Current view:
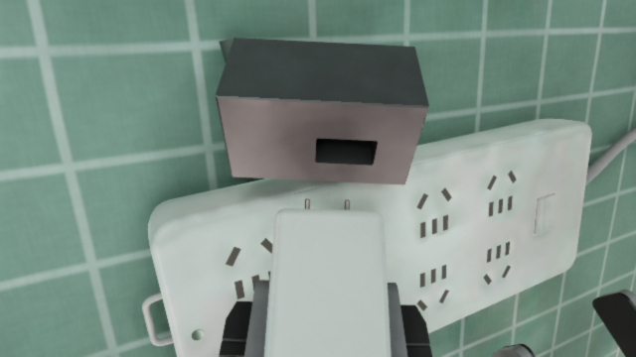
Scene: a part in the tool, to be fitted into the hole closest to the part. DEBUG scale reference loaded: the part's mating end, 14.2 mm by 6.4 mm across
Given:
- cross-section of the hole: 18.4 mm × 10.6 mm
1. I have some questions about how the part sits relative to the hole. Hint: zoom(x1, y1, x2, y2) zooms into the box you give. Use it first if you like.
zoom(200, 17, 540, 357)
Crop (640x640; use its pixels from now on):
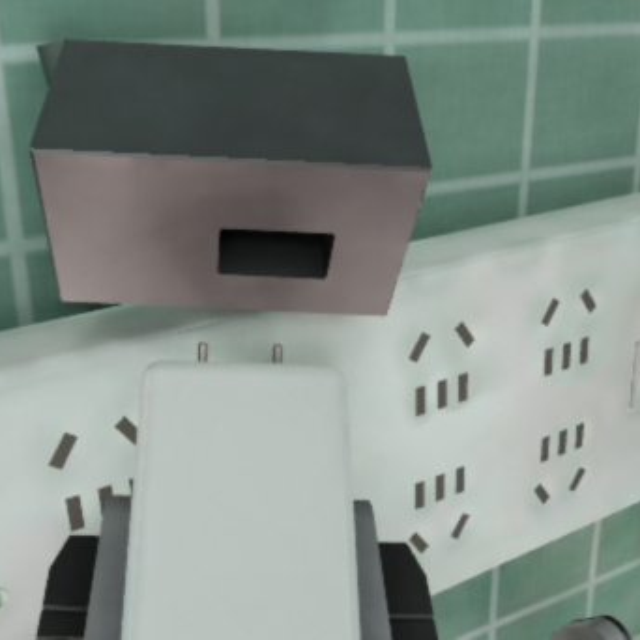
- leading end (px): (239, 349)
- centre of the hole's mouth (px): (274, 254)
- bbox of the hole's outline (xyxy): [217, 228, 335, 279]
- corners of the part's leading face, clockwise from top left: (198, 341), (282, 343), (279, 357), (199, 355)
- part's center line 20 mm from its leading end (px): (238, 463)
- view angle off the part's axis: 67°
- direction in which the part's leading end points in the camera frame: [0.02, -0.90, 0.44]
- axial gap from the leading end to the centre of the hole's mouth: 7.5 mm
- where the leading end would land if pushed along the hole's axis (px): (240, 316)
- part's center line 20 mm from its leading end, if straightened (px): (237, 451)

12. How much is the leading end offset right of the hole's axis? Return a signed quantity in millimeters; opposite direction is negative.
-5.8

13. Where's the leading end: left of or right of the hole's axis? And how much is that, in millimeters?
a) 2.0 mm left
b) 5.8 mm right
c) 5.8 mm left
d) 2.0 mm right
c

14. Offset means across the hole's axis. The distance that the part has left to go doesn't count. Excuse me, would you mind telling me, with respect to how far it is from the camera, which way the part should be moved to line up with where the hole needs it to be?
Nearer the camera

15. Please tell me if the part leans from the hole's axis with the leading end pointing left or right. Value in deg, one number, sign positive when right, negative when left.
0

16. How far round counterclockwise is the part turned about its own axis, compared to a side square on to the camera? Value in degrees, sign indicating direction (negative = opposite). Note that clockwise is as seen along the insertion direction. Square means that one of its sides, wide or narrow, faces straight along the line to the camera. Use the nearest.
-1

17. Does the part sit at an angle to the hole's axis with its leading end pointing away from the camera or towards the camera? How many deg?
15° towards

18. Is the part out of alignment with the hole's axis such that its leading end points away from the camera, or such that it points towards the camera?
towards

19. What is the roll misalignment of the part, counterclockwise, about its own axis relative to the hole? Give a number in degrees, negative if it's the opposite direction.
1
